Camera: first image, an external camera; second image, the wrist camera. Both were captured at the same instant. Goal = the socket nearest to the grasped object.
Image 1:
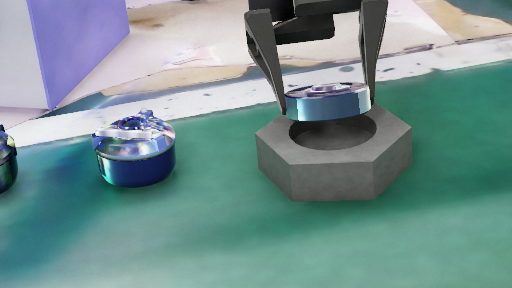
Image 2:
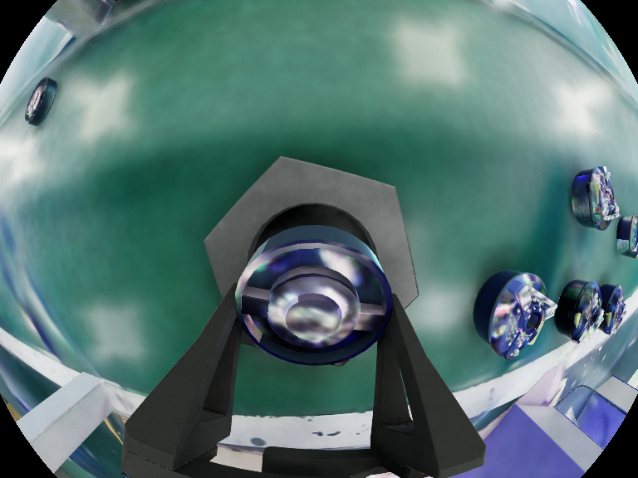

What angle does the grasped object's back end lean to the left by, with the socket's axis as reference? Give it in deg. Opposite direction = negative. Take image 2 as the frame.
1.1

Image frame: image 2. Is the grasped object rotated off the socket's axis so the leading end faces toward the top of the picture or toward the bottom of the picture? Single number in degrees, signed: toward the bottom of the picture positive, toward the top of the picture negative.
-16.0

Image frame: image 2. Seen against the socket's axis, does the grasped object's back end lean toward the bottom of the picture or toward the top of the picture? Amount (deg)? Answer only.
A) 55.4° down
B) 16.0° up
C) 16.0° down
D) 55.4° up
C

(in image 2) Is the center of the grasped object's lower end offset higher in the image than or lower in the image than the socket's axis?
lower
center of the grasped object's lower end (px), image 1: [328, 113]
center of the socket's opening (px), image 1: [332, 129]
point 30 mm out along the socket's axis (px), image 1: [330, 94]
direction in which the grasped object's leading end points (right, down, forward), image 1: [0.11, 0.97, 0.20]
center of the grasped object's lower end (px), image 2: [314, 290]
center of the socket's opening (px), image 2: [312, 270]
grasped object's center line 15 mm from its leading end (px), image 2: [313, 309]
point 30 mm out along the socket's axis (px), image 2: [312, 287]
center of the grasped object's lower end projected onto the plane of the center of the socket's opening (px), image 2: [314, 284]
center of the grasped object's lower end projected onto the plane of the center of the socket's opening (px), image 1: [329, 125]
